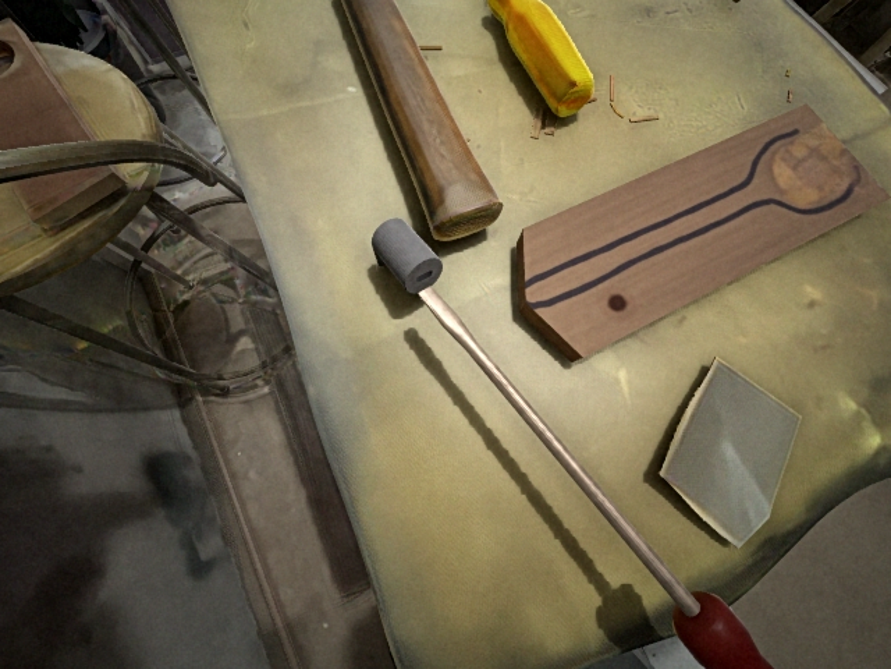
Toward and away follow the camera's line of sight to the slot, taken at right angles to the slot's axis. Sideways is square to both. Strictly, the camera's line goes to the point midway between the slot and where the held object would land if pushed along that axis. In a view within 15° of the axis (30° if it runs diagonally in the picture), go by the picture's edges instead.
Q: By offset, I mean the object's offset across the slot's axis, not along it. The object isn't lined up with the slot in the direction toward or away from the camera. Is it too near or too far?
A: Too near
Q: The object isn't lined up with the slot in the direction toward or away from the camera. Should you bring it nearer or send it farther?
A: Farther
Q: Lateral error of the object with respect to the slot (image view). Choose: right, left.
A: Left
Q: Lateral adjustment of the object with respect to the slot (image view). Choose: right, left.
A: Right
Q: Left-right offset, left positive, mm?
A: 4.0 mm
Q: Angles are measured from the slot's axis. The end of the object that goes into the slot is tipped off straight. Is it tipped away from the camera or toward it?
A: toward
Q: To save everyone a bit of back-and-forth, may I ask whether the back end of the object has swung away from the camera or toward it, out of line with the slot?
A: Away
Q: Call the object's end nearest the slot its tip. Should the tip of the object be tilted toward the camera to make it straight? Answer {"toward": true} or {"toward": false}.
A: {"toward": false}
